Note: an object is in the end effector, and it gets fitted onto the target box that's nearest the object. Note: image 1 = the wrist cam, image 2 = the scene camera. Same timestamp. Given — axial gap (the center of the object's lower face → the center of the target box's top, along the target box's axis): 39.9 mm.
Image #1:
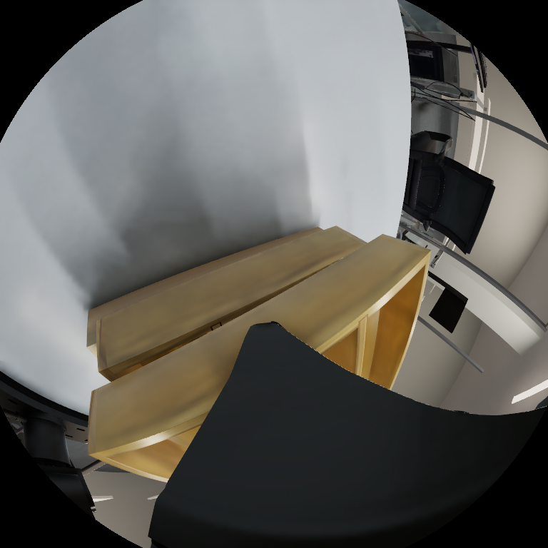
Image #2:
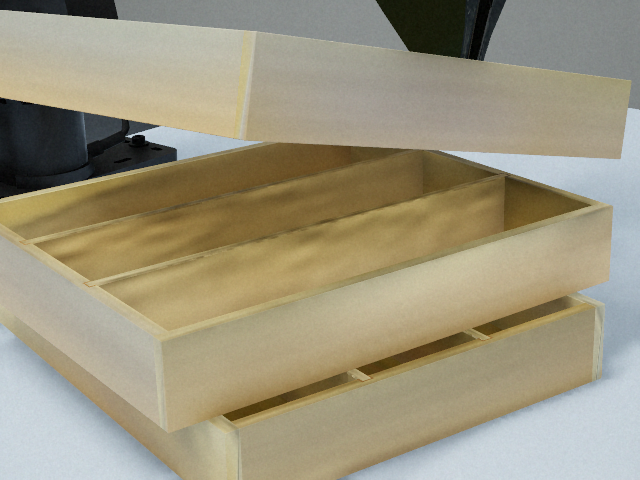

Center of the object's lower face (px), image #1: (295, 404)
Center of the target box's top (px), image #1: (269, 379)
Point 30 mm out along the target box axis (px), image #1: (287, 401)
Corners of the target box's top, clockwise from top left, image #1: (97, 372), (370, 243), (321, 372), (212, 440)
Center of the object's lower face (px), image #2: (297, 125)
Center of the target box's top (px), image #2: (279, 206)
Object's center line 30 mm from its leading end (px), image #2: (303, 64)
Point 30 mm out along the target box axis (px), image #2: (277, 148)
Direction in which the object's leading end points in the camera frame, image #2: [-0.11, 0.99, 0.13]
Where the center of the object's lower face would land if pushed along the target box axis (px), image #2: (299, 202)
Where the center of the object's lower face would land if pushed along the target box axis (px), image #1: (270, 374)
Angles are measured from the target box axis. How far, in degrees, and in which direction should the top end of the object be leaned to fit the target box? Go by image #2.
8° to the left
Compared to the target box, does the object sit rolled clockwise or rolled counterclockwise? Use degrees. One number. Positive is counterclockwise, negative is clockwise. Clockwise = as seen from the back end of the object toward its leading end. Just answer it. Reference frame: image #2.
8
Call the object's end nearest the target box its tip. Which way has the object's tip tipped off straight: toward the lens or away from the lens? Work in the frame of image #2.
Toward the lens, by 12°.
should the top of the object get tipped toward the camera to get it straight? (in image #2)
yes
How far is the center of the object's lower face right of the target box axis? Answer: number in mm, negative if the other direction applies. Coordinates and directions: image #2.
10.3
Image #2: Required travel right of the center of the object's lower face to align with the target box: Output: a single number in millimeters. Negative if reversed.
-10.3
